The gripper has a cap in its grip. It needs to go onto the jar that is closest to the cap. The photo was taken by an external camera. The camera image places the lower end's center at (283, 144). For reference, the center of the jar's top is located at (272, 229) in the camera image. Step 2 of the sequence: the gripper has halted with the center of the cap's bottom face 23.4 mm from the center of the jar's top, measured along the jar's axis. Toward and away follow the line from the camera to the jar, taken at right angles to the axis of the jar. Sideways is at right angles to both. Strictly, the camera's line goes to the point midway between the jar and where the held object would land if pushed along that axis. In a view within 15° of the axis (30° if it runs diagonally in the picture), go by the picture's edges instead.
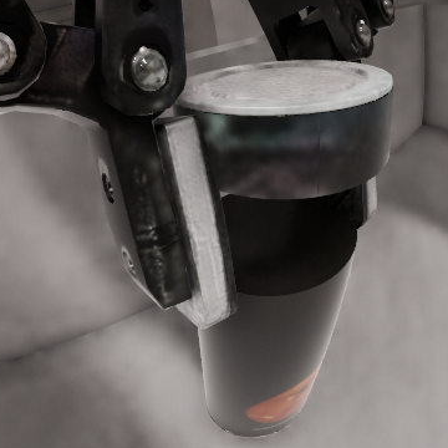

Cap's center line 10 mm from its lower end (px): (281, 92)
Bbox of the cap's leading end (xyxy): [178, 113, 389, 199]
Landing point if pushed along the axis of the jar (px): (282, 241)

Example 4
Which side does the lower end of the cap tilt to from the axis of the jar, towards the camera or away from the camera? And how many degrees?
4° towards

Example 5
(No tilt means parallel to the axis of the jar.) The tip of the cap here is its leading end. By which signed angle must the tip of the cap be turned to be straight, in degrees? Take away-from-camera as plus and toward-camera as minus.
+4°

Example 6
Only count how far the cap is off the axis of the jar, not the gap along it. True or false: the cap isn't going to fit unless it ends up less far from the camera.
False

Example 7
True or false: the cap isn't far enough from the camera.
True
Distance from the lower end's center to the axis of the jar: 4.9 mm
